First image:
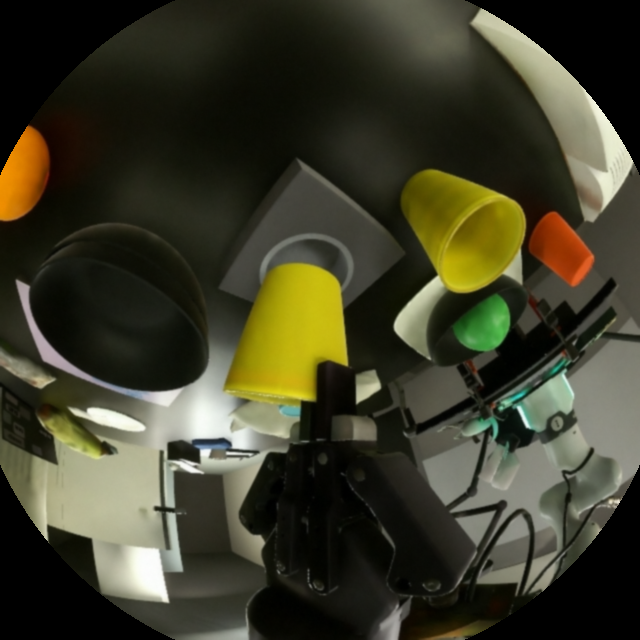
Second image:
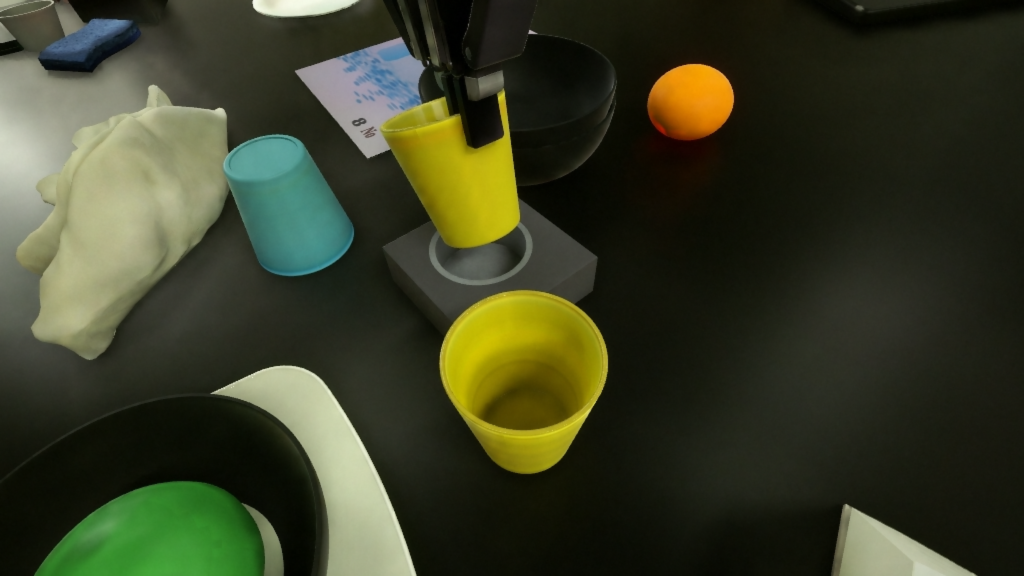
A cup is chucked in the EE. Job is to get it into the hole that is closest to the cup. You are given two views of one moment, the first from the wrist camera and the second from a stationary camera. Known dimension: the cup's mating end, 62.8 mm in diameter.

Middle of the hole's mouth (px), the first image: (307, 275)
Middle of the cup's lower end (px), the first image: (302, 284)
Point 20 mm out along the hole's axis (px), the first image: (311, 293)
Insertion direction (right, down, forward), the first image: [-0.18, -0.75, 0.63]
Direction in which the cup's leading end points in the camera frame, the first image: [0.09, -0.91, 0.40]
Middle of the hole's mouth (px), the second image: (480, 245)
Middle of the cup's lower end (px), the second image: (482, 228)
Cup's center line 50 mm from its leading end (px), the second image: (458, 159)
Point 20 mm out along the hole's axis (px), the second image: (478, 224)
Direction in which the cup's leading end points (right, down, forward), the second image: [0.26, 0.82, 0.51]
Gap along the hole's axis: 11 mm
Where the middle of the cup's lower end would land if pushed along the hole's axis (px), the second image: (483, 240)
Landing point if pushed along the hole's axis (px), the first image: (300, 275)
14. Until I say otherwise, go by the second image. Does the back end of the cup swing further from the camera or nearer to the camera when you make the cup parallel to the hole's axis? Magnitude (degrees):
Nearer, 19.8°
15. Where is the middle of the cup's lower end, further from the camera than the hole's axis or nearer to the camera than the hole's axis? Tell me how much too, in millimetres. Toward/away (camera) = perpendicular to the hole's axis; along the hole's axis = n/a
Further, 5 mm
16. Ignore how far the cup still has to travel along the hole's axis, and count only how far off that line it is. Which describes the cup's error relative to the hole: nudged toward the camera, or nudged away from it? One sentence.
It's nudged away from the camera.
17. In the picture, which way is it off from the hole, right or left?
right
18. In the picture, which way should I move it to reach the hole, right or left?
left
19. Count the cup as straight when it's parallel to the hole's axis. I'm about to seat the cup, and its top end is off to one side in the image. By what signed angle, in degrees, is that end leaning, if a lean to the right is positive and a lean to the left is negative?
-11.2°
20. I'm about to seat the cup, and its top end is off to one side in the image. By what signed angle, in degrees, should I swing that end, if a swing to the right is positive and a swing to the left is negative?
11.2°
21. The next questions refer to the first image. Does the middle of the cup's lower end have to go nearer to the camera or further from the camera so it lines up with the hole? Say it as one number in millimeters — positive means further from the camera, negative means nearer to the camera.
+1
